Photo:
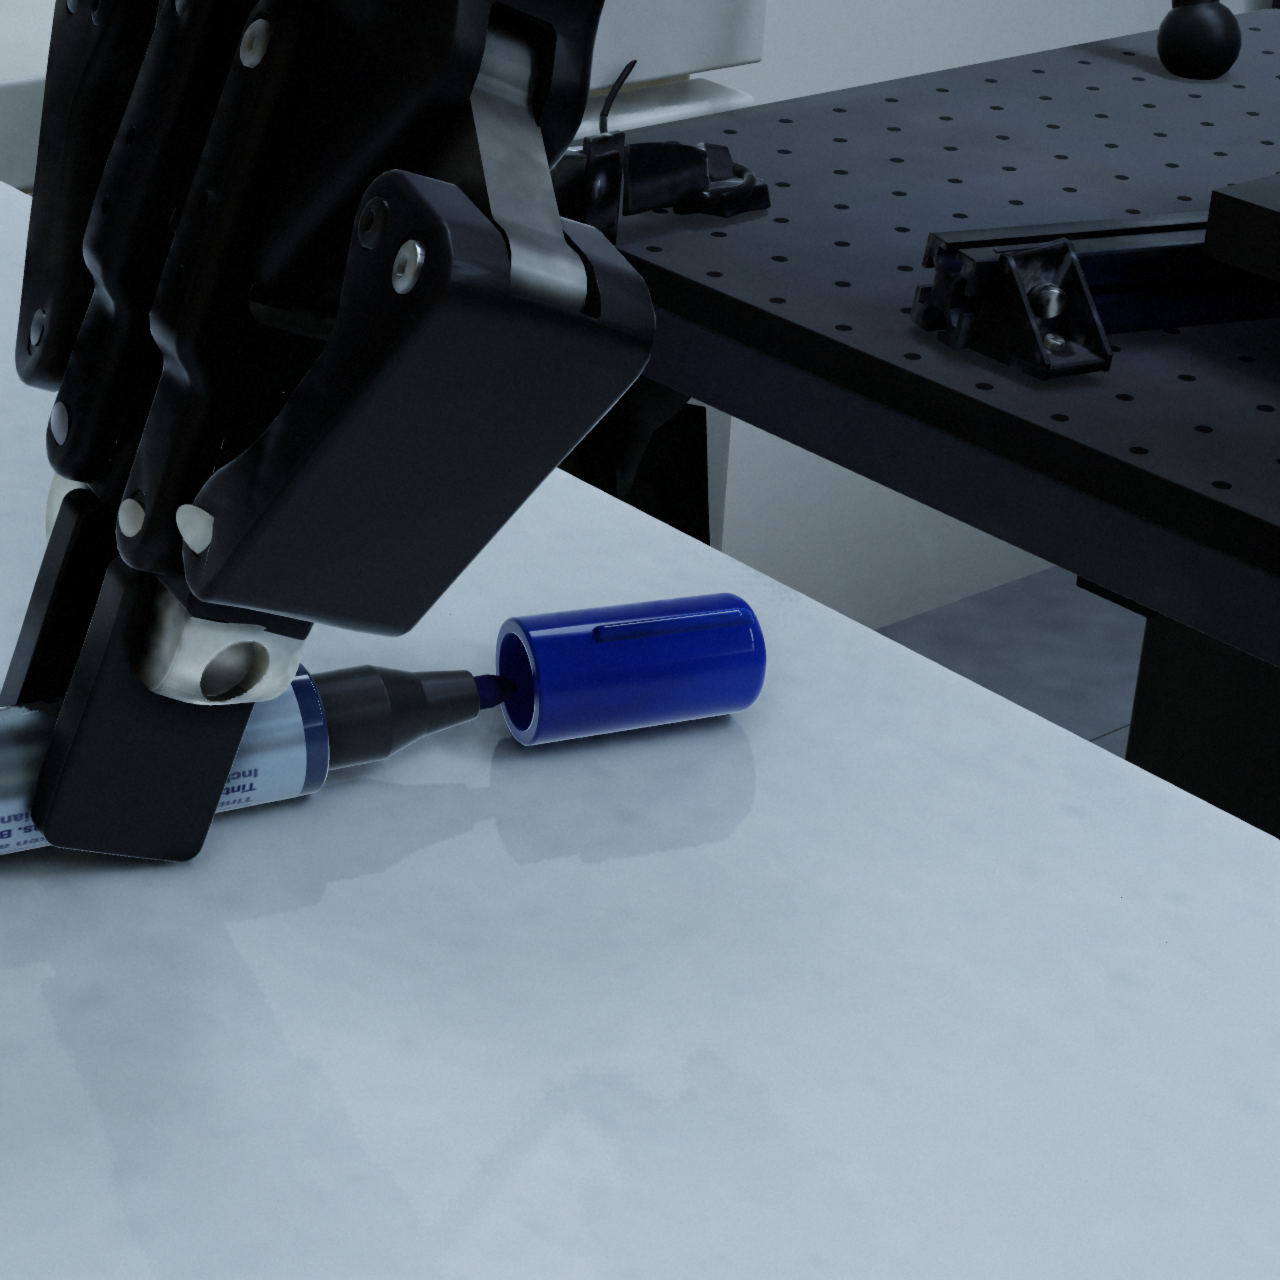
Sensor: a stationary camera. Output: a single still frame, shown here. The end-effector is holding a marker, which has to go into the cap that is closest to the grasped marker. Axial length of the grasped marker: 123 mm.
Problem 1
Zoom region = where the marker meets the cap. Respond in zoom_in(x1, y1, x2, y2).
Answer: zoom_in(320, 550, 570, 800)
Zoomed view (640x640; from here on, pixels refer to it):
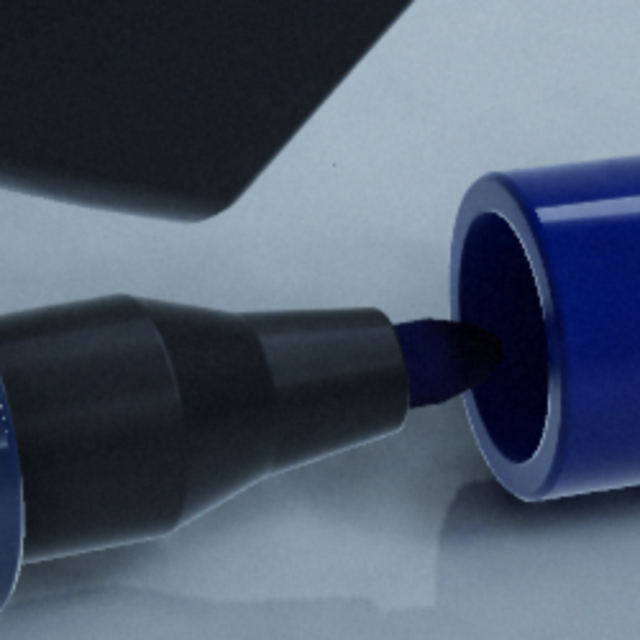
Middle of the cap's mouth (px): (504, 337)
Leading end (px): (502, 348)
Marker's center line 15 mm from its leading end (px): (243, 395)
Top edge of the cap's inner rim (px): (486, 210)
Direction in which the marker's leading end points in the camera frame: [0.89, -0.16, 0.44]
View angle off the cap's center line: 71°
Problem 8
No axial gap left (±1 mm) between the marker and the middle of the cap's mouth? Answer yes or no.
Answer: Yes
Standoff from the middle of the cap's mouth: 0.1 mm
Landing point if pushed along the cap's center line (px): (504, 347)
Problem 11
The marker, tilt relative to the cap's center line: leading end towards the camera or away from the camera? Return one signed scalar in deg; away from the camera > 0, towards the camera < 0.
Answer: 4
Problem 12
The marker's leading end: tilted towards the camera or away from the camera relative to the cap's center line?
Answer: Away
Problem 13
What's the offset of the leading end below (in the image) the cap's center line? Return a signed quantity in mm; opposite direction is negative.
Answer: 0.6
